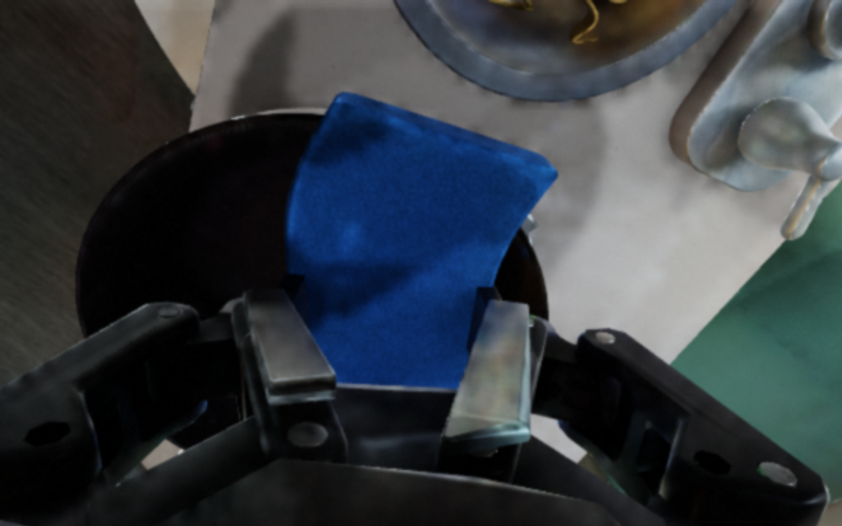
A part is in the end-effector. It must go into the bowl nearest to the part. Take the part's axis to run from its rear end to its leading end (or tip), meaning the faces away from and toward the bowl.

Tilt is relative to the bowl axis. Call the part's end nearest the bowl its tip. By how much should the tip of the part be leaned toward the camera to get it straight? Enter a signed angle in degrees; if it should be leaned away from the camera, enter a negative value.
4°
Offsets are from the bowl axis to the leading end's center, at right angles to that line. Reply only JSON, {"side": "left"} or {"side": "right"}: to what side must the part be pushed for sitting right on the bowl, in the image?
{"side": "left"}
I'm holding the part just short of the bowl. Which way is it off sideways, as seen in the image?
Right.
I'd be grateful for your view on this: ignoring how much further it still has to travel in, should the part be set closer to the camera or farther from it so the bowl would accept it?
farther
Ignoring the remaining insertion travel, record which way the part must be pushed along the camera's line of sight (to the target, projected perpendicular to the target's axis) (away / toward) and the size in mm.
Away, 34.3 mm
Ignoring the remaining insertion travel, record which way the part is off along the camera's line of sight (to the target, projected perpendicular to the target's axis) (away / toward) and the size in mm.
Toward, 34.3 mm
